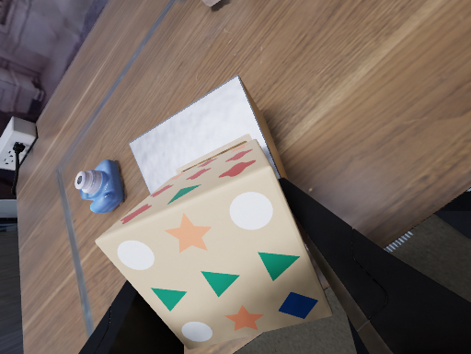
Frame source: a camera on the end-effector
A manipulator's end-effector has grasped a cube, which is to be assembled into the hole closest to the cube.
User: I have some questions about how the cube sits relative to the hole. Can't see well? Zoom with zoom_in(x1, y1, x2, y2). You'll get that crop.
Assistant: zoom_in(90, 40, 350, 300)
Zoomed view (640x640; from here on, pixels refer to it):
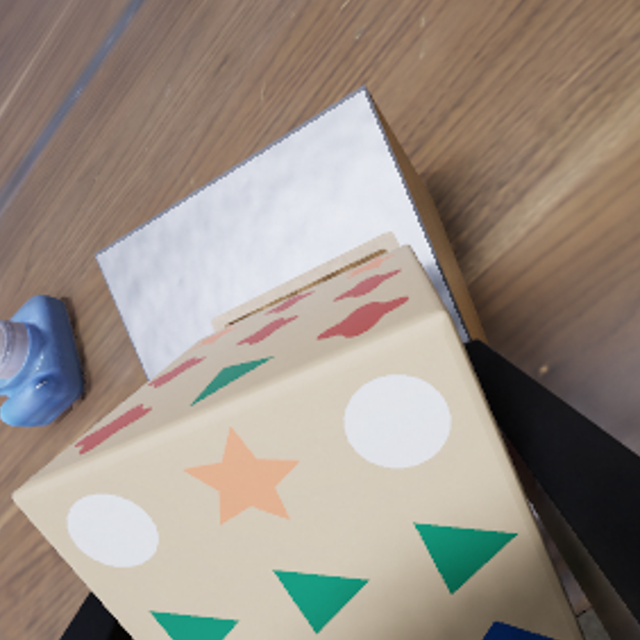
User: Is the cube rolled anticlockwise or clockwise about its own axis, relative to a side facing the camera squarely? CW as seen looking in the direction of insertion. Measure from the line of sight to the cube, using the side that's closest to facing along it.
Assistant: Anticlockwise
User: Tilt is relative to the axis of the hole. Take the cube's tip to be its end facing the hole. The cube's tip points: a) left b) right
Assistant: a
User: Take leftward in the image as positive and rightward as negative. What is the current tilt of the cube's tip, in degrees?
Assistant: 13°
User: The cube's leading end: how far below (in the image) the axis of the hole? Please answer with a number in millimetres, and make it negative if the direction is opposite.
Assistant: -1
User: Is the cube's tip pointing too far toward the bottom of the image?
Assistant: No
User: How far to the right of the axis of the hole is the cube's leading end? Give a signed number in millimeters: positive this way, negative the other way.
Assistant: 10
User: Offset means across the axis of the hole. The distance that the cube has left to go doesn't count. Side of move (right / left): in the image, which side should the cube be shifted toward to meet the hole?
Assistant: Left
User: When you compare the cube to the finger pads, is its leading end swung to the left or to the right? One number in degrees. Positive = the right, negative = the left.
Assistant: 0
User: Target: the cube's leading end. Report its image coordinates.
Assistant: (349, 392)
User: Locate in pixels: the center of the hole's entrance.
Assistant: (336, 378)
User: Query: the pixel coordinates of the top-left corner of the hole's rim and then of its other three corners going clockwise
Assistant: (222, 325), (386, 246), (467, 439), (293, 493)
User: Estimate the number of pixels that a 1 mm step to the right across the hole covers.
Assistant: 3.2
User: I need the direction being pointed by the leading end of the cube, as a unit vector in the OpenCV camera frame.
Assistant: [0.05, -0.33, 0.94]
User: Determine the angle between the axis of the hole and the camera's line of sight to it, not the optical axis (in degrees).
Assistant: 23
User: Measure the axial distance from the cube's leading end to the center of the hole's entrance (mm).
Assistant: 17
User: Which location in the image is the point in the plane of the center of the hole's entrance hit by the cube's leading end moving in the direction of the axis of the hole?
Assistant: (367, 377)
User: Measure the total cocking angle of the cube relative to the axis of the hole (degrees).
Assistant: 18
